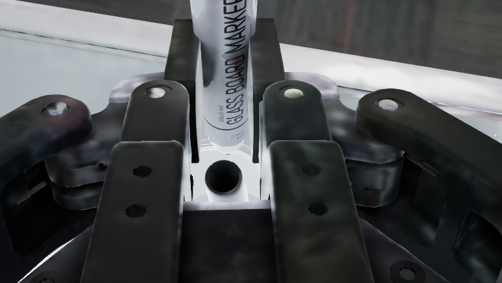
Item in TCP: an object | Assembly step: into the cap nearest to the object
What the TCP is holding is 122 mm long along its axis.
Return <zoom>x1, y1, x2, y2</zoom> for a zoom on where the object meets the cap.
<zoom>210, 130, 310, 230</zoom>
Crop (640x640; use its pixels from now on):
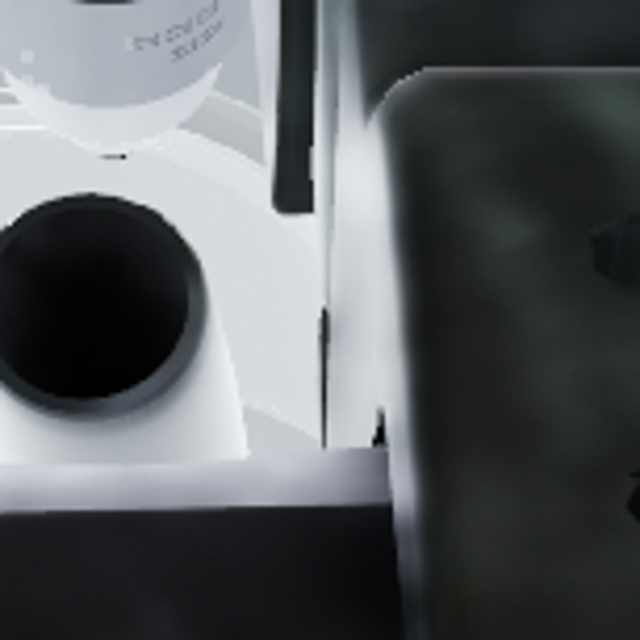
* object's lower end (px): (113, 147)
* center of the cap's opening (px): (86, 302)
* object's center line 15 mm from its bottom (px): (111, 43)
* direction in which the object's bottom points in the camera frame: [-0.03, 0.40, 0.92]
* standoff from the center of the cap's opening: 28 mm
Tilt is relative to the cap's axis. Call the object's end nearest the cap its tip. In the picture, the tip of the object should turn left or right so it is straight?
right
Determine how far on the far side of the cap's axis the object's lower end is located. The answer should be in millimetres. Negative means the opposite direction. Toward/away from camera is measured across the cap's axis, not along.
-1
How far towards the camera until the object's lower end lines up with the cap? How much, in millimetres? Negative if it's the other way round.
-1
